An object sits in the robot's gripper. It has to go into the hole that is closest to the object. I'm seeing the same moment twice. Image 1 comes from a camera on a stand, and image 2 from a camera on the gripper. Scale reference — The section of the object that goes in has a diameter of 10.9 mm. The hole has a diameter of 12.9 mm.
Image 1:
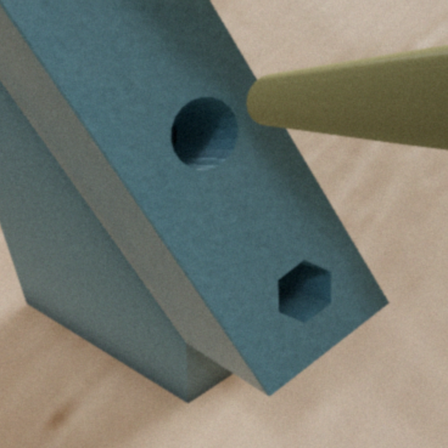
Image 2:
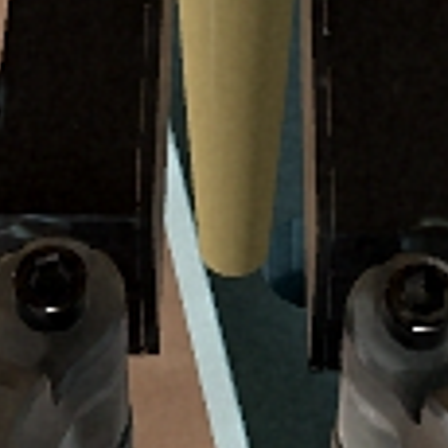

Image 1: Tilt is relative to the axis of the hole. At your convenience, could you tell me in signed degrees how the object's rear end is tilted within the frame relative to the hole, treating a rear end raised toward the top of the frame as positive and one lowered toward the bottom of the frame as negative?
-4°
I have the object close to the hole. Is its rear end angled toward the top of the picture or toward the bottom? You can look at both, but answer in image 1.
Bottom
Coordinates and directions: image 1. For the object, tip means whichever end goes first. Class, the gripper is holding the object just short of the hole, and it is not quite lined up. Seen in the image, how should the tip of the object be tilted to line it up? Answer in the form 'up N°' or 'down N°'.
down 4°
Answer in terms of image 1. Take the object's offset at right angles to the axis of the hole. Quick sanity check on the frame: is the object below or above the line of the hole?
Above
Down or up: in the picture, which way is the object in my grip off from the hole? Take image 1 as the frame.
up
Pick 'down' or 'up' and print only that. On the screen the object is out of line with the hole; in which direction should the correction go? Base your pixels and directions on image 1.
down
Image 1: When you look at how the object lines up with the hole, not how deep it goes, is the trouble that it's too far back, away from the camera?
Yes
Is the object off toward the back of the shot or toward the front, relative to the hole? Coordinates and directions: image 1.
Toward the back
